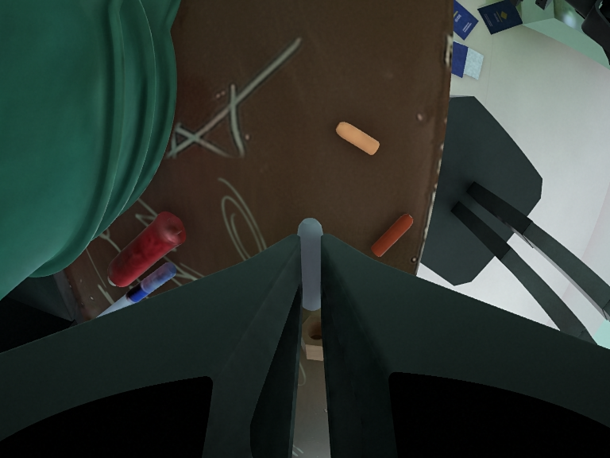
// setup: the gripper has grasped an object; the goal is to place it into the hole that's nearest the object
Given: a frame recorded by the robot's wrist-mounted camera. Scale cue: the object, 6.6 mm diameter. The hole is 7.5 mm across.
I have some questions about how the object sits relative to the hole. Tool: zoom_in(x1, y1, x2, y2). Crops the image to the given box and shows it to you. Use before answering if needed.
zoom_in(220, 210, 380, 370)
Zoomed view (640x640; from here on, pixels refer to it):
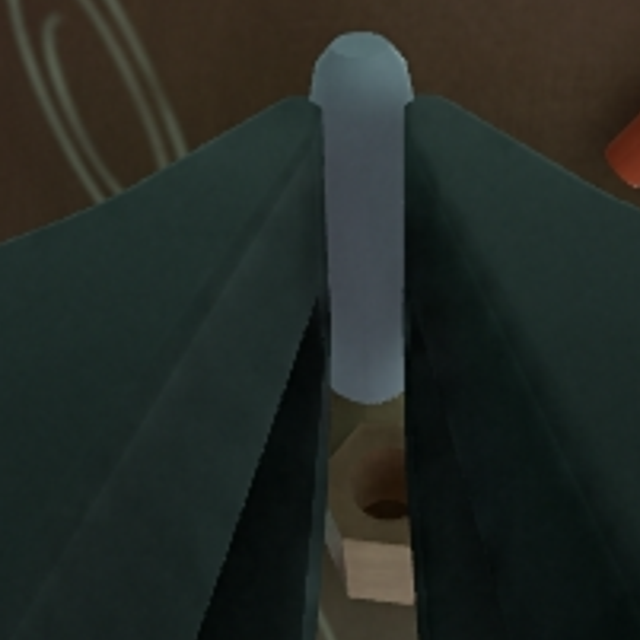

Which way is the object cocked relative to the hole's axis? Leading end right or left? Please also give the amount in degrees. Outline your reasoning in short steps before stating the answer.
Leading end at (369, 377)
20 mm back along its center line: (363, 153)
If it were straight, that would be at (366, 244)
The difference has a component of 3.5 px left
At about 15.81 px/mm, that's 3.5 / 15.81 = 0.2 mm
Its tail end leans asin(0.2 / 20) = 1° that way, so its leading end points right
Answer: right, 1°

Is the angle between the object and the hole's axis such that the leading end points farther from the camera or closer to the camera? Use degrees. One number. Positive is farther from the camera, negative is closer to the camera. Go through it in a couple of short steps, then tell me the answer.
Leading end at (369, 377)
20 mm back along its center line: (363, 153)
If it were straight, that would be at (366, 244)
The difference has a component of 104.8 px farther from the camera
At about 13.27 px/mm, that's 104.8 / 13.27 = 7.9 mm
Its tail end leans asin(7.9 / 20) = 23° that way, so its leading end points closer to the camera
Answer: -23

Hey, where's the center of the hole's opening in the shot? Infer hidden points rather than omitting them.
(388, 483)

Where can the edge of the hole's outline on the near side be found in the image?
(389, 520)

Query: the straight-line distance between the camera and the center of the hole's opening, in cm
11.3 cm

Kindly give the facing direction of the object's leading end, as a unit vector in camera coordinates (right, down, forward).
[0.04, 0.88, 0.47]

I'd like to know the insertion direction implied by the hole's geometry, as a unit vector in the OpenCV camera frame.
[0.03, 0.63, 0.78]

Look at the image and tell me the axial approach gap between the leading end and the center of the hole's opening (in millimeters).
26.1 mm

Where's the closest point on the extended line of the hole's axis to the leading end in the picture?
(390, 374)

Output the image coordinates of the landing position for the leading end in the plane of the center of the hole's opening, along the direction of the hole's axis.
(372, 486)
